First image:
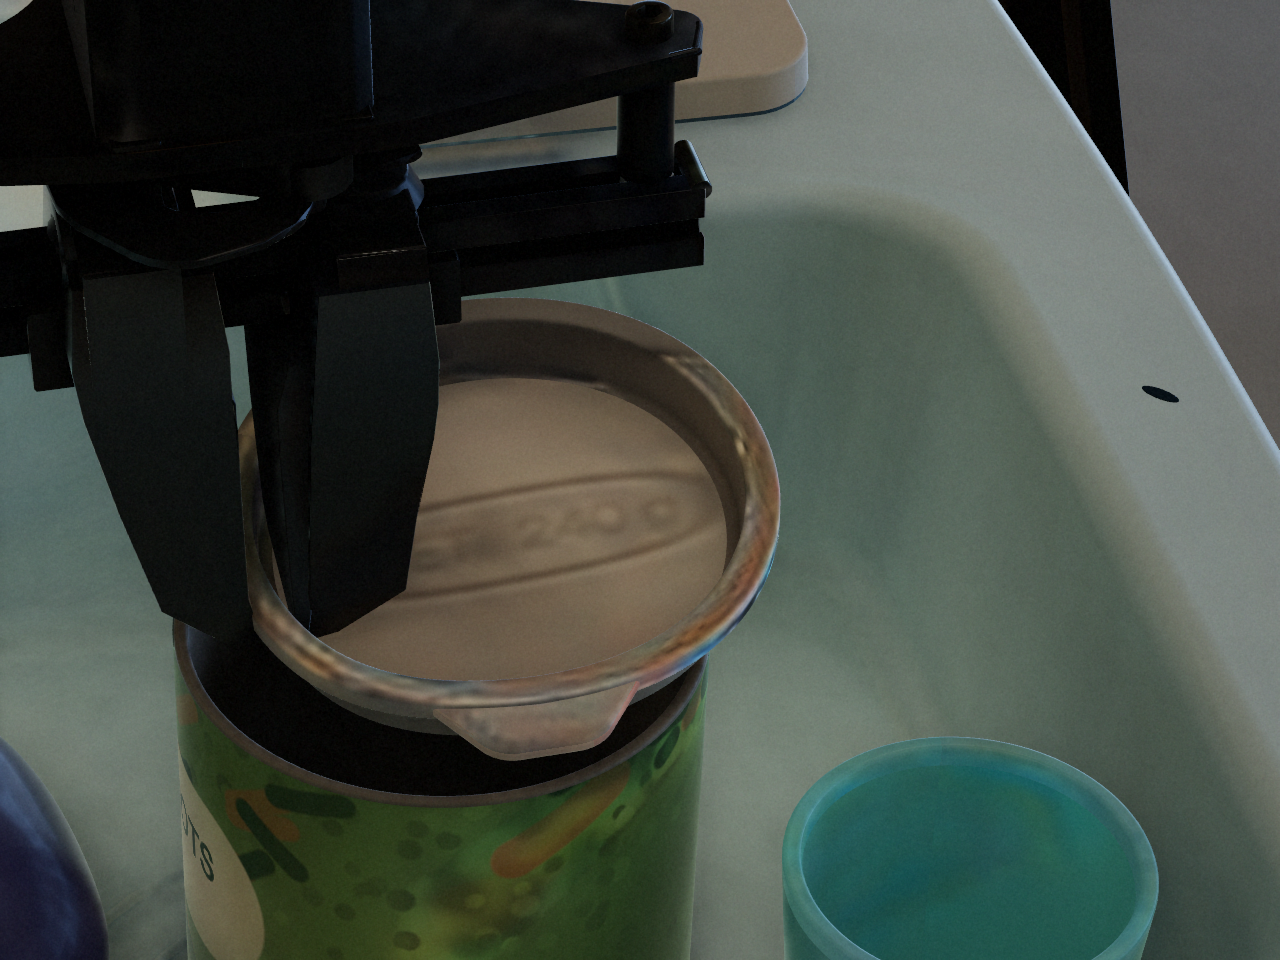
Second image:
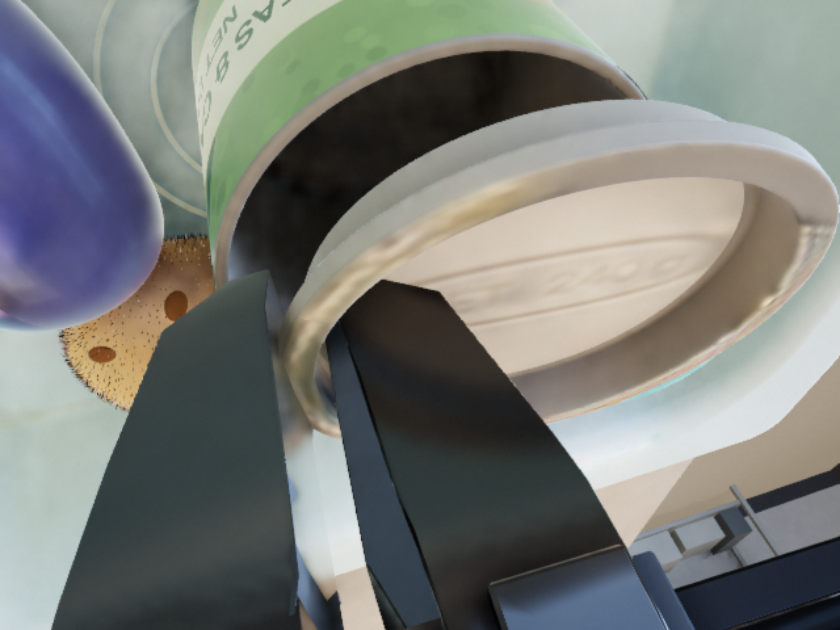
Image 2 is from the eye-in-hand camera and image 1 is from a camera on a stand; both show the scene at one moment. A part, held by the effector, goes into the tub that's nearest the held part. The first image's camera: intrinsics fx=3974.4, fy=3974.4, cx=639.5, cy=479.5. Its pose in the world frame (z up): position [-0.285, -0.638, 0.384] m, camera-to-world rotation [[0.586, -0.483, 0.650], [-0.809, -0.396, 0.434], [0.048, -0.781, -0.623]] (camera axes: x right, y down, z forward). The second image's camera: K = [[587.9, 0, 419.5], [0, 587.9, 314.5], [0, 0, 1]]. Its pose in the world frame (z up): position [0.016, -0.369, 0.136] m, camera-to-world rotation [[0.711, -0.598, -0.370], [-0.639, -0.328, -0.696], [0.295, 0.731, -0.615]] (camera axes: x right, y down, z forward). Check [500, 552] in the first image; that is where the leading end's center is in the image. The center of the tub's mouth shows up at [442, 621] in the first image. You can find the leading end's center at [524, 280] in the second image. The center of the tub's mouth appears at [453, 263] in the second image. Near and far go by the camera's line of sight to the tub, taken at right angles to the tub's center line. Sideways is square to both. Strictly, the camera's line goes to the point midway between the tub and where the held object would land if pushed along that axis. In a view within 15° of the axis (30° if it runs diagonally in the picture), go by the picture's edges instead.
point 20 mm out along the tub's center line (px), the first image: [445, 486]
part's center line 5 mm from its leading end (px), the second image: [537, 313]
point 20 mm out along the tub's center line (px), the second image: [509, 379]
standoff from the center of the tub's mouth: 7.7 mm
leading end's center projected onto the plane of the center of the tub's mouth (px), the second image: [502, 241]
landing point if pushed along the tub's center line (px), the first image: [499, 603]

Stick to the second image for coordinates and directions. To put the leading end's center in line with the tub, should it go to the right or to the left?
left

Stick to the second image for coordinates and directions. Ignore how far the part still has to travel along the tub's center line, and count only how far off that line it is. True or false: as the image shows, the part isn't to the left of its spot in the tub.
True

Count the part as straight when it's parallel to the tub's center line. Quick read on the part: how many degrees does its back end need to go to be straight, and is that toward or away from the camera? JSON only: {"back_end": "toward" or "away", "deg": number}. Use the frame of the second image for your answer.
{"back_end": "toward", "deg": 7}

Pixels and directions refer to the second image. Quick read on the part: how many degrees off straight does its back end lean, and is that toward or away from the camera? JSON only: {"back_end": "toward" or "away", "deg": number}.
{"back_end": "away", "deg": 7}

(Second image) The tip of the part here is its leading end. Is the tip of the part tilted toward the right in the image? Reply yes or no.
yes

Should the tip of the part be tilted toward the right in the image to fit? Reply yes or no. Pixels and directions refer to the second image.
no
